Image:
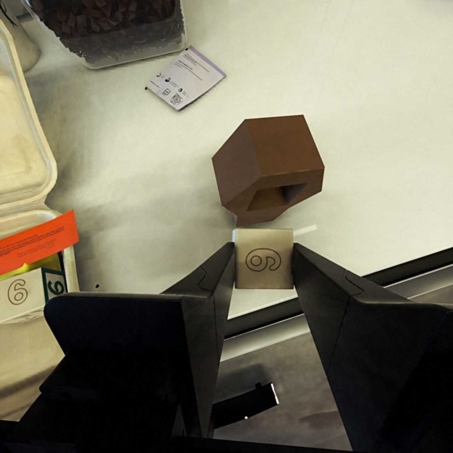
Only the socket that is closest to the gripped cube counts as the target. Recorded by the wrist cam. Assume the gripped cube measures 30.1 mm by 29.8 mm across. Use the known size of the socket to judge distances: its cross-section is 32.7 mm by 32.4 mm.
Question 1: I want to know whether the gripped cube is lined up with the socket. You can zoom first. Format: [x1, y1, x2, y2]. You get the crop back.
[160, 130, 340, 310]
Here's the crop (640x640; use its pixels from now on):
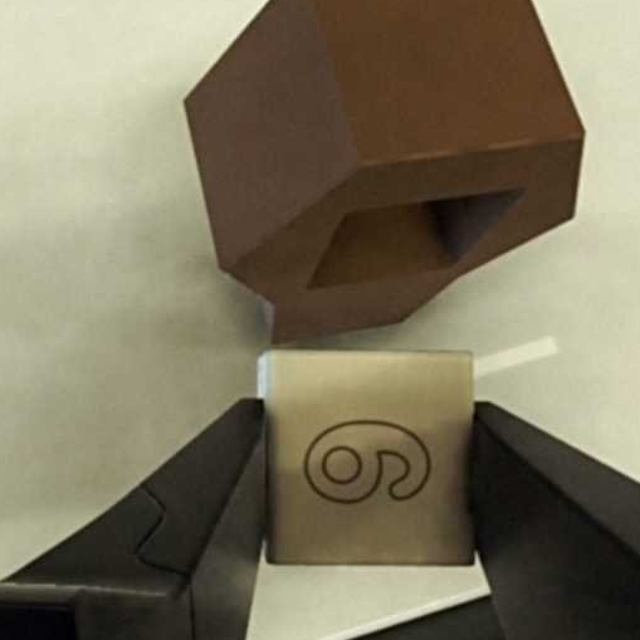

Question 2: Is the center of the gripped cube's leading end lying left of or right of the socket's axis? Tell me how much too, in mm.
left, 14 mm

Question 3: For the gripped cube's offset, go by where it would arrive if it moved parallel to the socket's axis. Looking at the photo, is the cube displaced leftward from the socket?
Yes

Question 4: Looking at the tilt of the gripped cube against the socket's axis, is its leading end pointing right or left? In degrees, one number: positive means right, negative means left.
15

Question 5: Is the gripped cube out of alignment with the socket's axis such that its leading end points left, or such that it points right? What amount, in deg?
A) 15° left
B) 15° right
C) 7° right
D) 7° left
B

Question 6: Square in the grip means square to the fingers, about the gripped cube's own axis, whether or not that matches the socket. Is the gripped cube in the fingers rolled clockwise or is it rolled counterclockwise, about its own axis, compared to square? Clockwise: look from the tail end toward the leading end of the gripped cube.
clockwise

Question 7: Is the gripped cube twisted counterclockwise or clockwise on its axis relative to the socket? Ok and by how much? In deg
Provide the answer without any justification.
counterclockwise, 6°

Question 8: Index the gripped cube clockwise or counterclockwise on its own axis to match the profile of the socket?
clockwise

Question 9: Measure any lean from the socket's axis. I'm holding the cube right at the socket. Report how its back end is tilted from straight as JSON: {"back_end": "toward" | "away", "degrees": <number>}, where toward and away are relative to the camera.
{"back_end": "away", "degrees": 9}

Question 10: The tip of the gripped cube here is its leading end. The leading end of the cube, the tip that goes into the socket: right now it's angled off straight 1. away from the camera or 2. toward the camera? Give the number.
2

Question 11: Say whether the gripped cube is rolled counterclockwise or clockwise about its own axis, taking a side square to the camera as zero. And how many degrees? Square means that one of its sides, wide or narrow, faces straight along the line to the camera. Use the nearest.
clockwise, 10°

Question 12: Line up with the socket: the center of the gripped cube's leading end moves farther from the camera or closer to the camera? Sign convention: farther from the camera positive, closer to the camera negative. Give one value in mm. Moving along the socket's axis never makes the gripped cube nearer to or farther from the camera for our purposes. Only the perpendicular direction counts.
12

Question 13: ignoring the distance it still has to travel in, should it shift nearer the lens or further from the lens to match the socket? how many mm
further from the lens, 12 mm
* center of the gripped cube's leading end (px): [352, 355]
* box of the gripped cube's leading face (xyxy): [257, 348, 476, 360]
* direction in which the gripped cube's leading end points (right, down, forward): [0.01, -1.00, 0.07]
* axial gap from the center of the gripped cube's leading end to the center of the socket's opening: 21 mm
